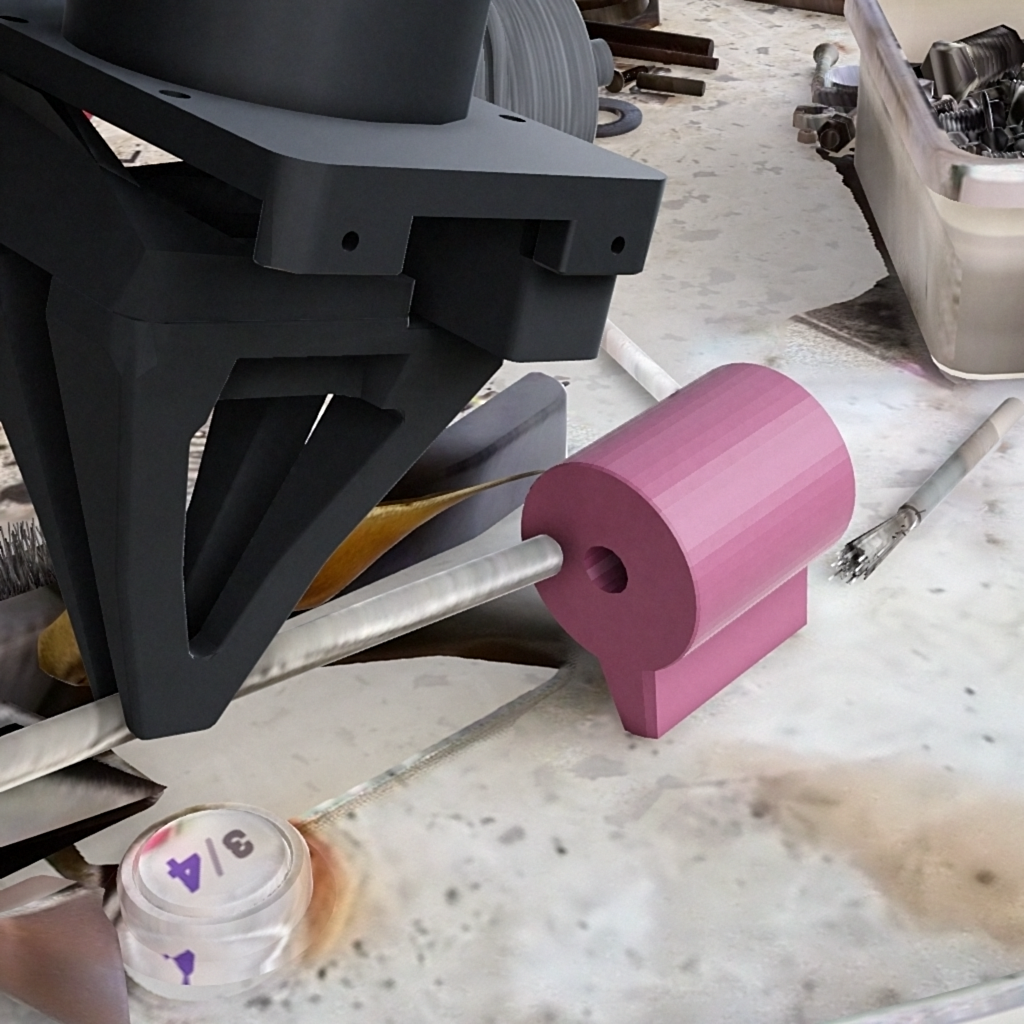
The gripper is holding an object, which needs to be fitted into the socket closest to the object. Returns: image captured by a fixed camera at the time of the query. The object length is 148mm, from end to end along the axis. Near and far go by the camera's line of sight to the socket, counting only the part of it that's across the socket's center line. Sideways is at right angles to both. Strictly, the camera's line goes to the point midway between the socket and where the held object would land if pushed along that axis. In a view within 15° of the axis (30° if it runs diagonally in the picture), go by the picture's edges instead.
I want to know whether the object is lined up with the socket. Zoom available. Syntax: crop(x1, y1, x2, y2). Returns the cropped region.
crop(420, 410, 700, 690)
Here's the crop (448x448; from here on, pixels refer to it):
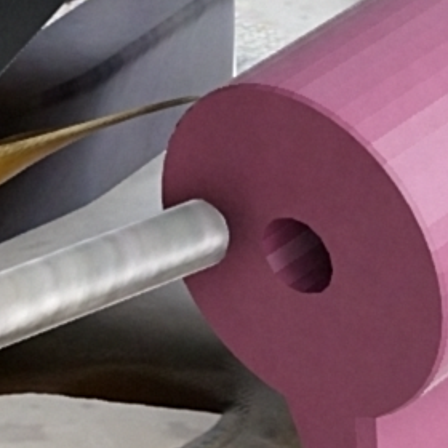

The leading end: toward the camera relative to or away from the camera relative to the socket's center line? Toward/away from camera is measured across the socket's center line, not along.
Away

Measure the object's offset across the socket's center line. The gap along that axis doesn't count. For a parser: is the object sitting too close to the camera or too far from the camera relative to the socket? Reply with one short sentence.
It is too far from the camera.

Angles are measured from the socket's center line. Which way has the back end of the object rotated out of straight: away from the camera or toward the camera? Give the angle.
Away from the camera, 2°

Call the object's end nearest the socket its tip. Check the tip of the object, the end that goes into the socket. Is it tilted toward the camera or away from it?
Toward the camera

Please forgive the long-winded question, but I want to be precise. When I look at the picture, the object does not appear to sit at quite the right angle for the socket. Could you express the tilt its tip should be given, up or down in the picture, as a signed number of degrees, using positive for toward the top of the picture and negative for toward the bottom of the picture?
+10°

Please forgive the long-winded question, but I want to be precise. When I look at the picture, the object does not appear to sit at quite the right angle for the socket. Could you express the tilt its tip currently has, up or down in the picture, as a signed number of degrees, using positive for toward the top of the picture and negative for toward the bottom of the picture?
-10°

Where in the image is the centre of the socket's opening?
[297, 255]

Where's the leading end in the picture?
[213, 228]

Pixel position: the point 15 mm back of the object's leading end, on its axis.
[108, 266]

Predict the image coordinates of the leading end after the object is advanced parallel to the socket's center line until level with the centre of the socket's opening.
[234, 215]

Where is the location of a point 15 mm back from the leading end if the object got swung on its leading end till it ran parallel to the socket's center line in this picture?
[123, 286]

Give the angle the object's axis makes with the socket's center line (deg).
11
